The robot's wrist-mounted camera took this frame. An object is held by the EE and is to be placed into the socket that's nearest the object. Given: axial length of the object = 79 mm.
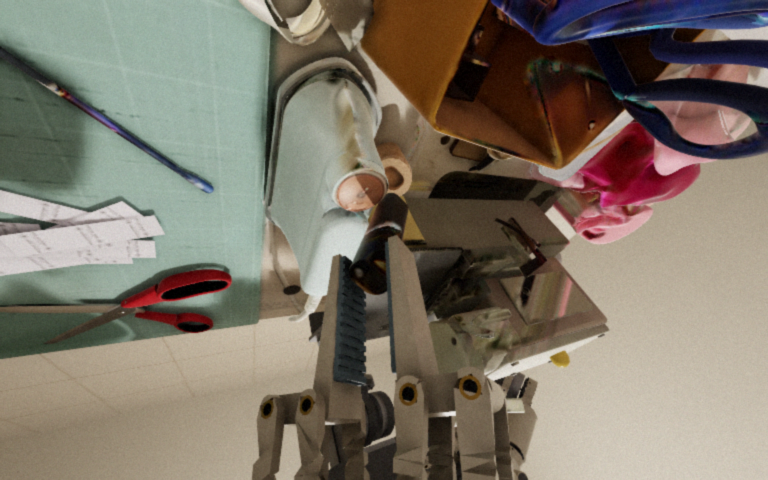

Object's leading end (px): (393, 205)
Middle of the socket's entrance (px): (391, 178)
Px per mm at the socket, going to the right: 1.1

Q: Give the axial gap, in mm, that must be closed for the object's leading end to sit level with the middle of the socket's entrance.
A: Unclear from nearly end-on: roughly 75 to 103 mm. A look from the side would settle it.
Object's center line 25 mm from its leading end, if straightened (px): (391, 218)
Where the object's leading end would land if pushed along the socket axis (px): (398, 180)

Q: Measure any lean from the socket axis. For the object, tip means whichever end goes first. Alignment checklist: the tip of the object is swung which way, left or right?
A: right

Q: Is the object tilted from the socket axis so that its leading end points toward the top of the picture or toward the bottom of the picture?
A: Up

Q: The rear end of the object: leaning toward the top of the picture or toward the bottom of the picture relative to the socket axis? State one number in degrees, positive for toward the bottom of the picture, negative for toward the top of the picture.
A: 7.7

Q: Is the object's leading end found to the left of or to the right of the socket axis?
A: Right

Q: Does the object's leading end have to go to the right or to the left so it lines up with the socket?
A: Left

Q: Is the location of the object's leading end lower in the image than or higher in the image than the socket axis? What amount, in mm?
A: 2 mm lower
